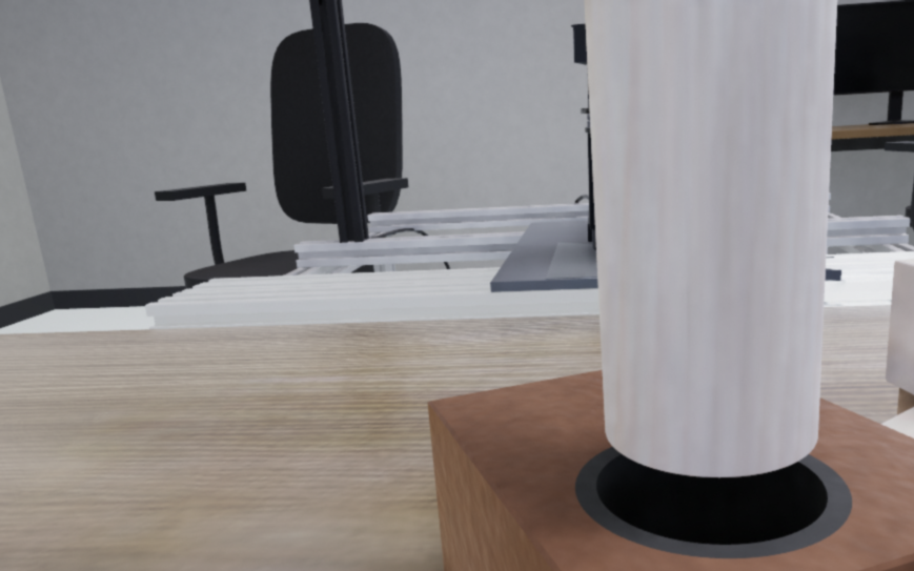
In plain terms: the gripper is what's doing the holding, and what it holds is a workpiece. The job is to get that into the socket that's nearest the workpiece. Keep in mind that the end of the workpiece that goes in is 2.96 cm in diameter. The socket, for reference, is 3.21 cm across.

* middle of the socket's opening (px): (707, 484)
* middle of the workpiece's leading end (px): (708, 429)
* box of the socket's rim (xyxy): [596, 439, 827, 544]
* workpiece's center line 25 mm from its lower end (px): (708, 258)
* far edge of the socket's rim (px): (708, 439)
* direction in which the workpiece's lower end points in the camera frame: [0.07, 0.95, 0.30]
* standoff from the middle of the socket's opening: 8 mm
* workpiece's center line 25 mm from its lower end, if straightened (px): (709, 257)
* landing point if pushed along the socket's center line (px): (707, 477)

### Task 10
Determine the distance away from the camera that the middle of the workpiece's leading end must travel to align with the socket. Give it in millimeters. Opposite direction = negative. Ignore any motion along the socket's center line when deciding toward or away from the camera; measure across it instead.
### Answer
-2

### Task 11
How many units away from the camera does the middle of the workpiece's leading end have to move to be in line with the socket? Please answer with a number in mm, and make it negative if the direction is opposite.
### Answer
-2

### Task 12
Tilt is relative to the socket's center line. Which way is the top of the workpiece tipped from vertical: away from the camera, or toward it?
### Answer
toward

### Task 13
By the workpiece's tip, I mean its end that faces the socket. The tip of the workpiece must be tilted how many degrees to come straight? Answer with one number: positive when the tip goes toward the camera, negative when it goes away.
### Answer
+1.6°
